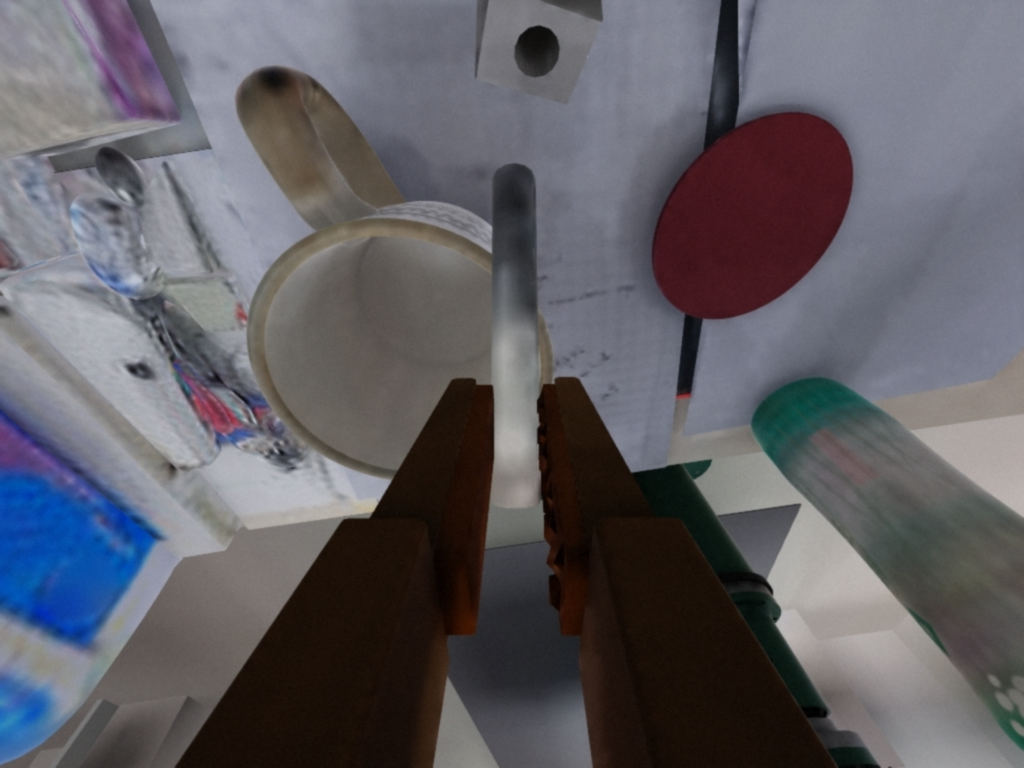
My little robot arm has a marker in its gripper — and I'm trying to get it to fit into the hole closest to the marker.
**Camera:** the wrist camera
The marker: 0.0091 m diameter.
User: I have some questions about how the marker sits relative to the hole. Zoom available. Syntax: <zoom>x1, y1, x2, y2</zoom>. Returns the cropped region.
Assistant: <zoom>330, 0, 820, 490</zoom>
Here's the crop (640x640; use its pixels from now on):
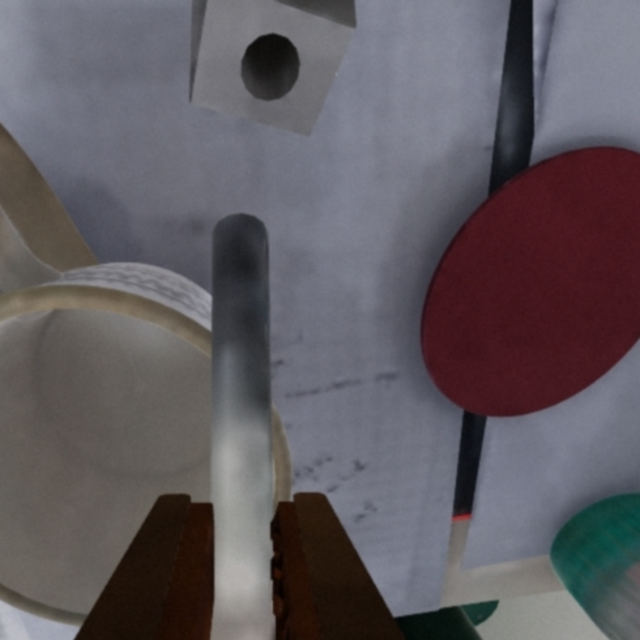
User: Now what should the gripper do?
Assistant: Swing the marker's tail end 4° nearer to the camera, pivoting on its leading end. Move the marker 5 mm to the right and 2 mm nearer to the camera. Then slide it straight in.
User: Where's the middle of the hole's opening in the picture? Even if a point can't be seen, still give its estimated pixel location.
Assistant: [270, 69]
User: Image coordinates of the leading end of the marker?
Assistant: [240, 232]
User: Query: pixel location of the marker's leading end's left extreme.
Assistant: [211, 233]
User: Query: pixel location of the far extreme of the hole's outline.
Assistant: [269, 101]
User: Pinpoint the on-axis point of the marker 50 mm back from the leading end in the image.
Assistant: [242, 548]
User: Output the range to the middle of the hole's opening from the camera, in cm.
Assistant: 10.7 cm
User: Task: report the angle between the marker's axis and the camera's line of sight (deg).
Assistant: 51°
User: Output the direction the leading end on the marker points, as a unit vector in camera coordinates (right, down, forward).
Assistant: [0.00, -0.99, 0.16]
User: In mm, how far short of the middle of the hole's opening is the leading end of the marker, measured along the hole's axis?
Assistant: 30 mm
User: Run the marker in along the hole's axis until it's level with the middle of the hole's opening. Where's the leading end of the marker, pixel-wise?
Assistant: [239, 87]
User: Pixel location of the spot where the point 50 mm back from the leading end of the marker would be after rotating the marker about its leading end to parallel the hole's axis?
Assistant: [242, 545]
